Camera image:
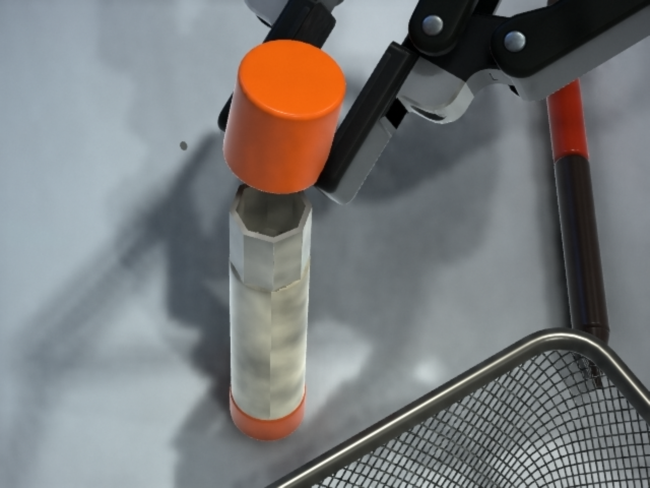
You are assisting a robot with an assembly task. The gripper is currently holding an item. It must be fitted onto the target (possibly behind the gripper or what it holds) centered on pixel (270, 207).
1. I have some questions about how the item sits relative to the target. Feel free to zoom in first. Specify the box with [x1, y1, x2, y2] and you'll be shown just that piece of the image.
[120, 20, 430, 330]
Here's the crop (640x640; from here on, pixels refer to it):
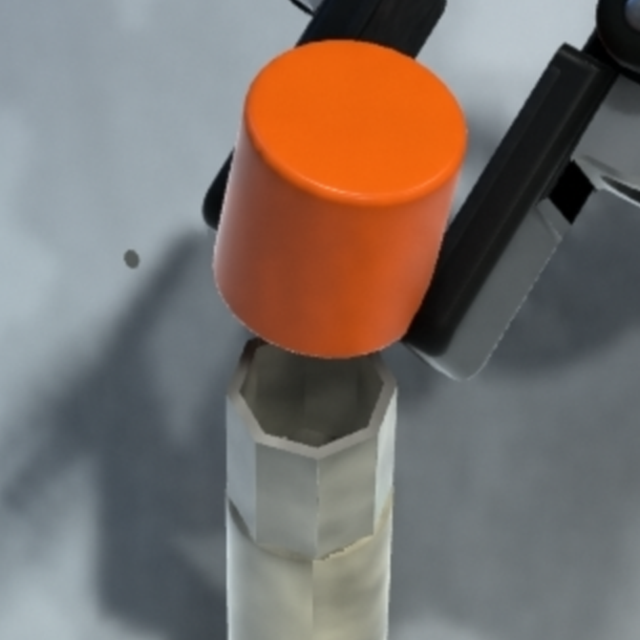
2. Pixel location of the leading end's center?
(319, 279)
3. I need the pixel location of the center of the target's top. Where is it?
(311, 386)
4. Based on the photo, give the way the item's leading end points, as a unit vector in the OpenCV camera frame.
[-0.17, 0.63, 0.76]
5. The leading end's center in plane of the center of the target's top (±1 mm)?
No
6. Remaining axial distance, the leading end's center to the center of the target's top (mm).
8.4 mm
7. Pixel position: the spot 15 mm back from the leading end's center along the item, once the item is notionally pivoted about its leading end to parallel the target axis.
(321, 200)
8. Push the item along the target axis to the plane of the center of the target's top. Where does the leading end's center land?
(318, 321)
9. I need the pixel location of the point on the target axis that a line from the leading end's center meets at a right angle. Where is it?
(312, 345)
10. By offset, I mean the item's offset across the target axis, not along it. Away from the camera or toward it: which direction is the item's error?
Away from the camera.
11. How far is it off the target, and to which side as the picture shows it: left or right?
0.6 mm to the right
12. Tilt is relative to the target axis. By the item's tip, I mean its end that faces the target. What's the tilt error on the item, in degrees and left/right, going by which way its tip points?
8° left
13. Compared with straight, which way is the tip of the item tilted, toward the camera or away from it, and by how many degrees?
Toward the camera, 7°
